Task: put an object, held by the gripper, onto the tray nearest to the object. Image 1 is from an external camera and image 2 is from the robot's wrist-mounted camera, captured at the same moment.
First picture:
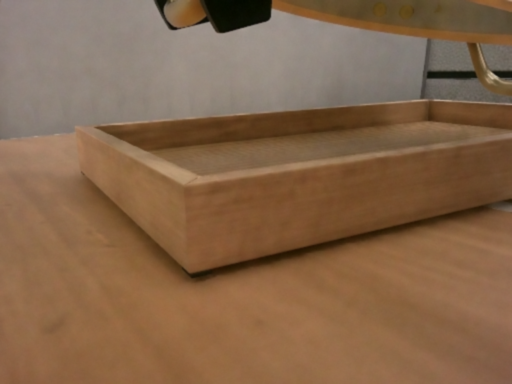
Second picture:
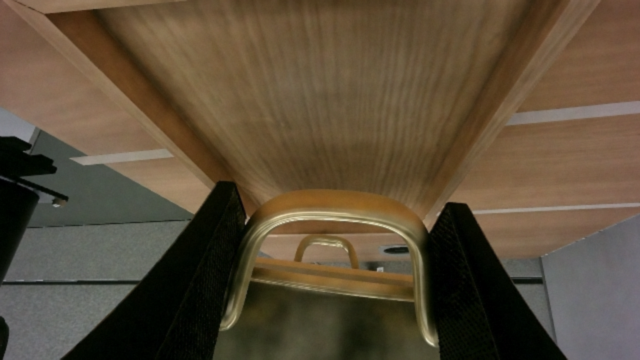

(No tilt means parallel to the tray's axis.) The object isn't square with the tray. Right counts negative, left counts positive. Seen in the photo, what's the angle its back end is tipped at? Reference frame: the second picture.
6°
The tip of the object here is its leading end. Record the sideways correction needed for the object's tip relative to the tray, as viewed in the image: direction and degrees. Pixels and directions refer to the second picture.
Left, 6°
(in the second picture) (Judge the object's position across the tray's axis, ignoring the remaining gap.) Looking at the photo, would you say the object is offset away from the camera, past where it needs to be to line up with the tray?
Yes
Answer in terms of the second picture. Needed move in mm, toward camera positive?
1.5 mm
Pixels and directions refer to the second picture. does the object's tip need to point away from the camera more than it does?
yes
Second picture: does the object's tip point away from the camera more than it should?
no
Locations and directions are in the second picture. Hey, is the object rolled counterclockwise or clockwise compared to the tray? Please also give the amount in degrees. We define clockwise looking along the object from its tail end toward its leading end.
Clockwise, 7 degrees
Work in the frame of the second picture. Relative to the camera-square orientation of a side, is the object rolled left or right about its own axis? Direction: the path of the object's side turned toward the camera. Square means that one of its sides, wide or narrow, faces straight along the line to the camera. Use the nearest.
Right
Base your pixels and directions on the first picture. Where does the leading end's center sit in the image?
(371, 67)
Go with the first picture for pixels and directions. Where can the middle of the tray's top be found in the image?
(368, 119)
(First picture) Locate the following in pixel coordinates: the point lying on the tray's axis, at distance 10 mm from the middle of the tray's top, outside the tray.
(369, 99)
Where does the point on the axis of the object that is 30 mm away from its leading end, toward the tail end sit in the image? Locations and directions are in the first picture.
(386, 4)
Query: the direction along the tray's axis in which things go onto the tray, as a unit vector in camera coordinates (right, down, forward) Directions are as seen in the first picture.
[0.03, 0.97, 0.25]
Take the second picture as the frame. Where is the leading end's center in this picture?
(332, 224)
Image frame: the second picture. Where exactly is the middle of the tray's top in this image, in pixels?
(330, 182)
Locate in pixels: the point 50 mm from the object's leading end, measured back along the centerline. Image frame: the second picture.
(323, 316)
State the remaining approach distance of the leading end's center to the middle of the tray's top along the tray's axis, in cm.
2.57 cm
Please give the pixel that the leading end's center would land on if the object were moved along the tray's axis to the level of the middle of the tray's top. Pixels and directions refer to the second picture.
(332, 183)
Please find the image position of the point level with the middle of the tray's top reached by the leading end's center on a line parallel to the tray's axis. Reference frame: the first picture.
(369, 119)
